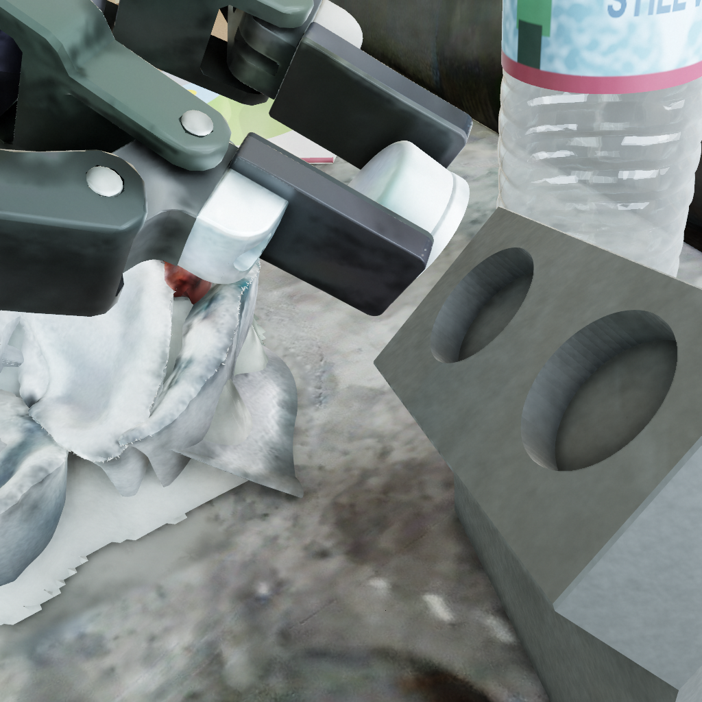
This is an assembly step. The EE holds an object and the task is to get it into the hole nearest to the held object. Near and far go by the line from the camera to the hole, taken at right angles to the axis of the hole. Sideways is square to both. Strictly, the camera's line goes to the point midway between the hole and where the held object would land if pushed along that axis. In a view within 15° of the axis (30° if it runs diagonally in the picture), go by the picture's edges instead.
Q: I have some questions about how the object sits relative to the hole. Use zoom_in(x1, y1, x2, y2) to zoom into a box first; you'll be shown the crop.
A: zoom_in(300, 130, 620, 450)
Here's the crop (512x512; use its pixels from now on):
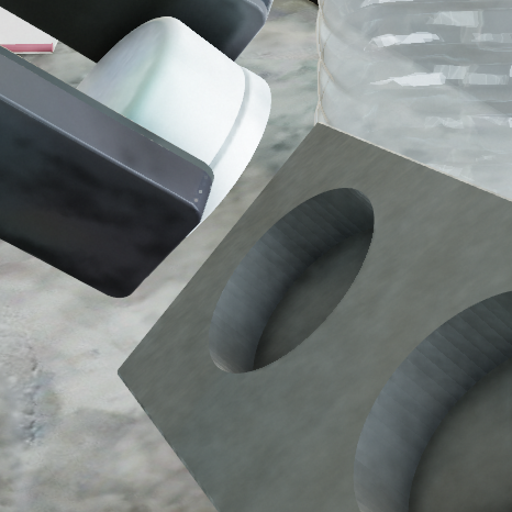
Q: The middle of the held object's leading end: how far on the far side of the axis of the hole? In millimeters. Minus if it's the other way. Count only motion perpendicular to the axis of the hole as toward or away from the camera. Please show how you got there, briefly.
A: Leading end at (188, 171), hole at (287, 279)
Gap along the axis ≈ 21.3 mm
Pushed straight in, it lands at (304, 268)
Its miss has a component of 6.3 px toward the camera
Scale that way ≈ 3.5 px/mm
Offset = 6.3 / 3.5 = 1.8 mm
Answer: -1.8
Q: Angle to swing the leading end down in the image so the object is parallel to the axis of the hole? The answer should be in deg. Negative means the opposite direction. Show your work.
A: Leading end at (188, 171)
10 mm back along its center line: (128, 123)
If it were straight, that would be at (129, 123)
The difference has a component of 0.8 px down in the image
At about 8.28 px/mm, that's 0.8 / 8.28 = 0.1 mm
Its rear end leans asin(0.1 / 10) = 1° that way, so its leading end points up in the image
Answer: 1
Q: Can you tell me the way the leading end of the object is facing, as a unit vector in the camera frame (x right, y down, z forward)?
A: [0.76, 0.53, 0.38]
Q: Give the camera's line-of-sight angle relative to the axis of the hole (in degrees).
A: 63°
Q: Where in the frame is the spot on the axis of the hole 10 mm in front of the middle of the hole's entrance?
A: (234, 235)
